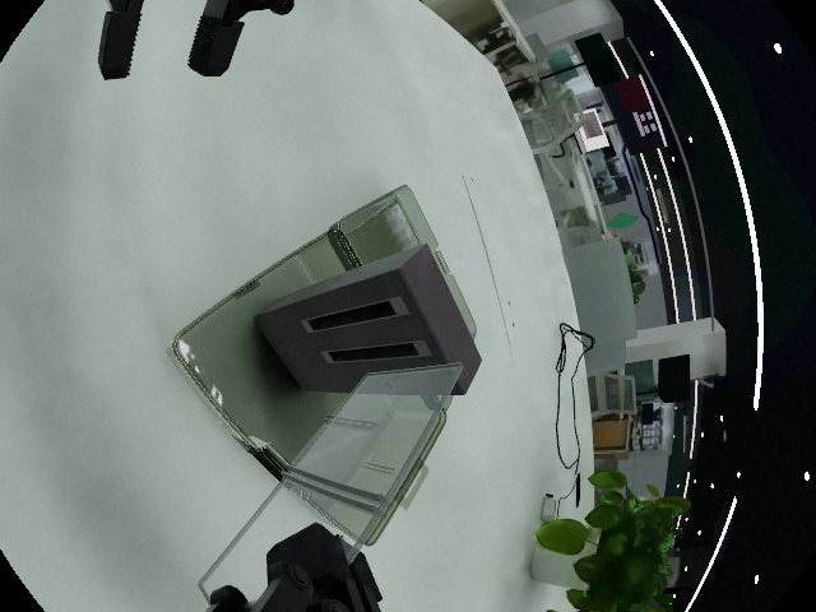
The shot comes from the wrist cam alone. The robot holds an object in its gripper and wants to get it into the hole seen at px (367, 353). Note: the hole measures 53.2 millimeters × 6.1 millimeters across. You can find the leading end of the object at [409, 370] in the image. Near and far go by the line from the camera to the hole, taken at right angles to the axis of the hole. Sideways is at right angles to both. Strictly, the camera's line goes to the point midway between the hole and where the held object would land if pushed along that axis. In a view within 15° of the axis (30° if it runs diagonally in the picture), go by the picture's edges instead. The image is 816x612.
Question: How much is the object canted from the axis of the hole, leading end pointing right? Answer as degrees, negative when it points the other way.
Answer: -1
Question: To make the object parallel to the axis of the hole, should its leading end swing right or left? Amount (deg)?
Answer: Right, 1°
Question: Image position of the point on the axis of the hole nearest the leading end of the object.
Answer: [361, 361]
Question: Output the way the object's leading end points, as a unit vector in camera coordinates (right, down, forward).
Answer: [0.45, -0.54, 0.71]
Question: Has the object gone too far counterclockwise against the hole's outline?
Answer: Yes
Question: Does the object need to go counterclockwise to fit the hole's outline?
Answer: No
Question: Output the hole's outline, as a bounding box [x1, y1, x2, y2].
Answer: [327, 342, 419, 361]
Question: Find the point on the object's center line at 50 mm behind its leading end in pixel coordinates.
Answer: [335, 477]
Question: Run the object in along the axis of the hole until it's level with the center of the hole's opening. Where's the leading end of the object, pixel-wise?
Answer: [415, 361]
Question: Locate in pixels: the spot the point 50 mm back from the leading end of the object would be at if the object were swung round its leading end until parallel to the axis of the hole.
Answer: [332, 475]
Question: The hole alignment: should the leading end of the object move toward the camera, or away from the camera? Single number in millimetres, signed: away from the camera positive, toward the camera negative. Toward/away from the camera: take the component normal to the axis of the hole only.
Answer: 16
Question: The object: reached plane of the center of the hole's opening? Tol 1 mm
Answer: No
